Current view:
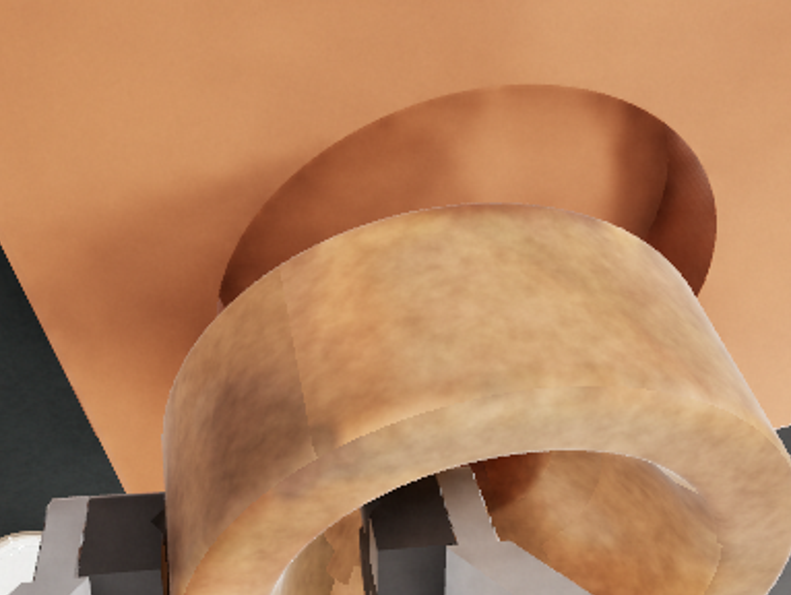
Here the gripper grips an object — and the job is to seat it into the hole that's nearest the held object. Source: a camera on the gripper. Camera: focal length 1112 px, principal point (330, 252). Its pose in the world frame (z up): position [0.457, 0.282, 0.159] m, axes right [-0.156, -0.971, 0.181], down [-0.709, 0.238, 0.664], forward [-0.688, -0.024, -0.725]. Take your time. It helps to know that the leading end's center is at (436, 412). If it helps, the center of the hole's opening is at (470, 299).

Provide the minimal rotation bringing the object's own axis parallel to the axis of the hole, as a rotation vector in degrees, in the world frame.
[1, -2, 0]
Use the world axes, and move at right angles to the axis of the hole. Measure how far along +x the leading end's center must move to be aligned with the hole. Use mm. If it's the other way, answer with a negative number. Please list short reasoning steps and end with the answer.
Move right ≈ 10.5 mm, along [0.14, -0.99, 0.00]
Move to the far side ≈ 1.1 mm, along [-0.99, -0.14, 0.00]
x: 10.5 × 0.14 + 1.1 × -0.99 = 0.4 mm
So: +0.4
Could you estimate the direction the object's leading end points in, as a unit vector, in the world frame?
[-0.03, -0.02, -1.00]
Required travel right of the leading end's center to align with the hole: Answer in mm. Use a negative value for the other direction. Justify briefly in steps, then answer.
Leading end at (436, 412), hole at (470, 299)
Gap along the axis ≈ 19.3 mm
Pushed straight in, it lands at (405, 317)
Its miss has a component of 67.3 px left
Scale that way ≈ 6.44 px/mm
Offset = 67.3 / 6.44 = 10.5 mm
So: +10.5
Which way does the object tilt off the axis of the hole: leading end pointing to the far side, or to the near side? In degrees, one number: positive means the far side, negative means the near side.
+2
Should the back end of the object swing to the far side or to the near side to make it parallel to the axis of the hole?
far side
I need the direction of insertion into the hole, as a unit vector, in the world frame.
[0.00, 0.00, -1.00]
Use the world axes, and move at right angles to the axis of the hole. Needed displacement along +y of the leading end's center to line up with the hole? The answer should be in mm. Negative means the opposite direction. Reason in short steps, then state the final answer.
Move right ≈ 10.5 mm, along [0.14, -0.99, 0.00]
Move to the far side ≈ 1.1 mm, along [-0.99, -0.14, 0.00]
y: 10.5 × -0.99 + 1.1 × -0.14 = -10.5 mm
So: -10.5
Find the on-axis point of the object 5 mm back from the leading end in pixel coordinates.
(444, 439)
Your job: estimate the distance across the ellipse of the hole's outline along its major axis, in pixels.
518 px
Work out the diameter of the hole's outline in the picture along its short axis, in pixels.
348 px
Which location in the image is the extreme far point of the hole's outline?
(516, 440)
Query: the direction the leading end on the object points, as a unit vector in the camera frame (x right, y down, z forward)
[-0.16, -0.65, 0.75]
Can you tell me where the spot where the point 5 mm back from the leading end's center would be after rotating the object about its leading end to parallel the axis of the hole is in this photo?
(445, 440)
